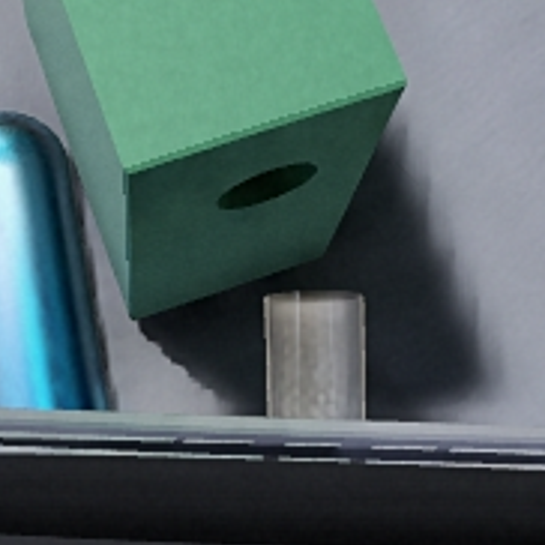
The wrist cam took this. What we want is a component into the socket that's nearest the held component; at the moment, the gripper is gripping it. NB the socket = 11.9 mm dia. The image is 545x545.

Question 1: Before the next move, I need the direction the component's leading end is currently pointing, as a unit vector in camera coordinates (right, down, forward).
[-0.02, -1.00, 0.08]

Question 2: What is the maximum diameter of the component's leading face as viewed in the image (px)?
98 px

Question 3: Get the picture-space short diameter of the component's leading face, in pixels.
11 px

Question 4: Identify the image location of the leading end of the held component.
(314, 296)

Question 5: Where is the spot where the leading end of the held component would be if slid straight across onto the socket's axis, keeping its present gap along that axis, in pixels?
(309, 297)

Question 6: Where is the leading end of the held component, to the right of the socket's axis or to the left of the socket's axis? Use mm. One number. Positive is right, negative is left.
0.5

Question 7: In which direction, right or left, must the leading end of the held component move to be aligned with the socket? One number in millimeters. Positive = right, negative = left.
-0.5

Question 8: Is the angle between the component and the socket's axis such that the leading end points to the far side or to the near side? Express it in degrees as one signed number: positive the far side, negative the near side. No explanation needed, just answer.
-3

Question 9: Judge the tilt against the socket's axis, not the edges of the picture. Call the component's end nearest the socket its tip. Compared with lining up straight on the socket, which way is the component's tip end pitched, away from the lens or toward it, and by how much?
Toward the lens, 3°

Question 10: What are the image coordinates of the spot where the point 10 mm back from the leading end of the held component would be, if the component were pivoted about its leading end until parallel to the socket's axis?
(346, 381)

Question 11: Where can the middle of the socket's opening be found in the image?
(267, 186)

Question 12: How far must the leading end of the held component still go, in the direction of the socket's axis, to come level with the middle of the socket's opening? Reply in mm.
13.4 mm

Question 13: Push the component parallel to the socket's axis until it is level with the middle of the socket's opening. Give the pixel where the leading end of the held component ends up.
(271, 186)

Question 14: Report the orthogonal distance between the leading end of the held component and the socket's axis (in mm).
0.6 mm
